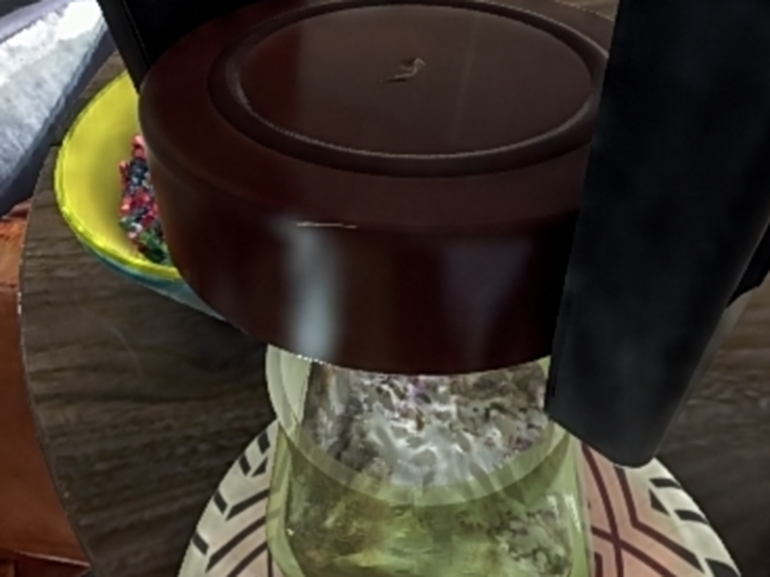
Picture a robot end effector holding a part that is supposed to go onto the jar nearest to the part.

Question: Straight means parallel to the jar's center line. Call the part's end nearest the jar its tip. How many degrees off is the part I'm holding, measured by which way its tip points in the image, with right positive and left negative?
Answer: -7°
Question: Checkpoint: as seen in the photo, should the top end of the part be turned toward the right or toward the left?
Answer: left
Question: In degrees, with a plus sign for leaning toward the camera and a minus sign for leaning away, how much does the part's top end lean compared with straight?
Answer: -8°
